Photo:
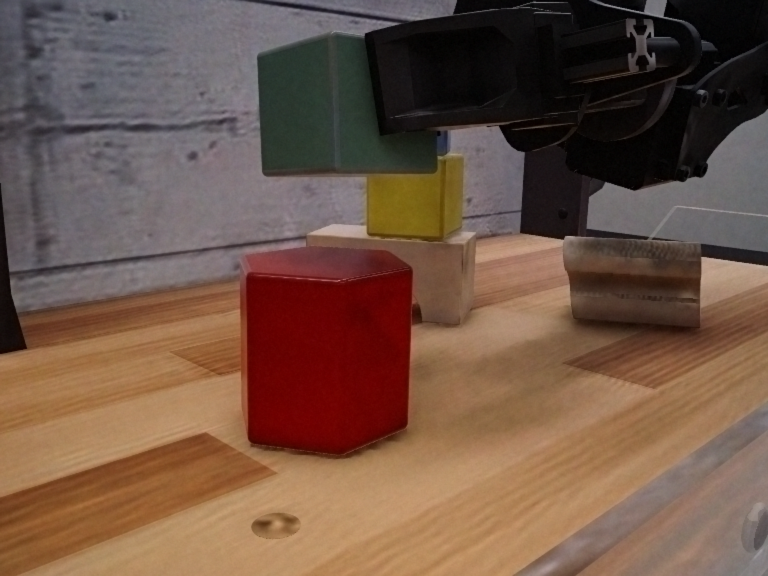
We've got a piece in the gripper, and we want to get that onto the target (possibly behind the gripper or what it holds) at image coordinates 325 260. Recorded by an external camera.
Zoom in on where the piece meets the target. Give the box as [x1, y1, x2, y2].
[170, 0, 560, 390]
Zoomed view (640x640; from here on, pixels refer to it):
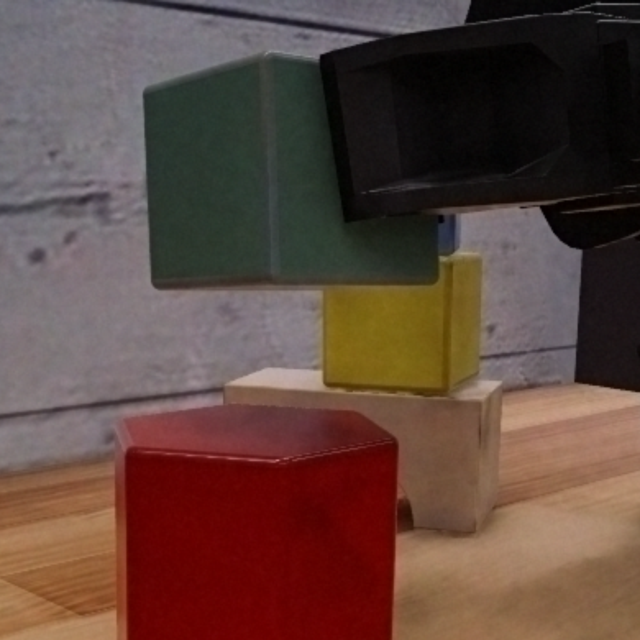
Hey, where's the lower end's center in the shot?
(293,288)
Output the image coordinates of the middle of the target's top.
(254,427)
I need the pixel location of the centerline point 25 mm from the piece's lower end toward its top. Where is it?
(290,103)
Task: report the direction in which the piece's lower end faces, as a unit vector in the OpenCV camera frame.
[0.01, 0.99, 0.13]
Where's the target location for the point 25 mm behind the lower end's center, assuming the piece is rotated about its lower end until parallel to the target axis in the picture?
(295,100)
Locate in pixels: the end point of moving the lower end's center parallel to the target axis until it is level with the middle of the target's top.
(292,428)
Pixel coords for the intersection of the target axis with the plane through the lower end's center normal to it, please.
(254,287)
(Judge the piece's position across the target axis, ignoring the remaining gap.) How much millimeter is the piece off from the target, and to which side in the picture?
5.4 mm to the right
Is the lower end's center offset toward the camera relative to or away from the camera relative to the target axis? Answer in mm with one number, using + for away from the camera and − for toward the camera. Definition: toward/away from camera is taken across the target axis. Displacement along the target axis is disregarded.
-1.0
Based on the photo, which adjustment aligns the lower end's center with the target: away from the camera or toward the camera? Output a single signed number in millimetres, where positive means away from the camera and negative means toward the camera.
1.0
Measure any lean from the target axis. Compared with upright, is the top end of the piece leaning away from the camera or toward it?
away
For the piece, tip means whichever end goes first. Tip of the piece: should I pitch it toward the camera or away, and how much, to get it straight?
Away, 6°
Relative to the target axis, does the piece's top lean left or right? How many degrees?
left, 1°
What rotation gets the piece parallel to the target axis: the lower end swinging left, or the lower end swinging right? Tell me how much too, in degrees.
left, 1°
